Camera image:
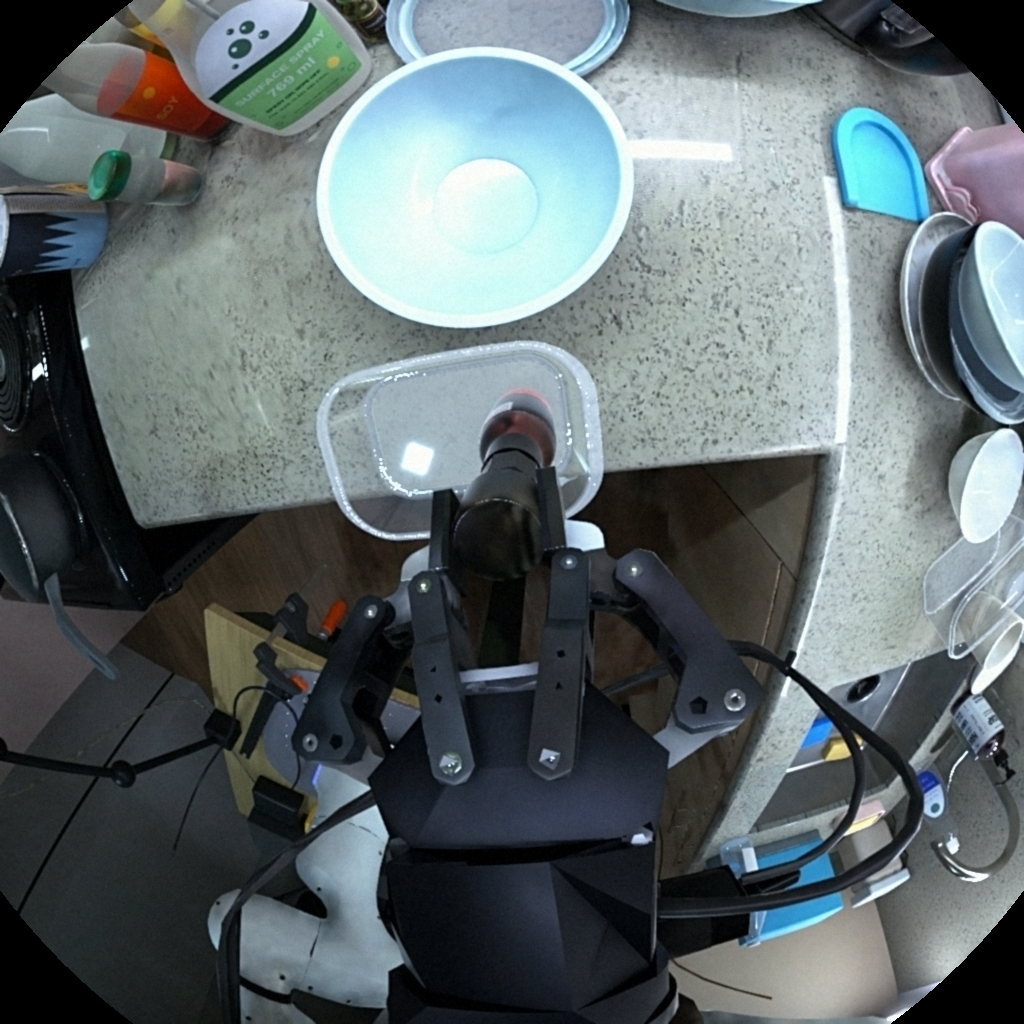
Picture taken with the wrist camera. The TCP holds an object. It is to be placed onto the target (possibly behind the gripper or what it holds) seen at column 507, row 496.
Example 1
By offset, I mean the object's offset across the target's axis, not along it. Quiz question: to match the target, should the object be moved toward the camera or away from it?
Away from it
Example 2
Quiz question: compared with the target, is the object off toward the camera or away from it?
Toward it
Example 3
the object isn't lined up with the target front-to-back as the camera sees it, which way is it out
forward, toward the camera
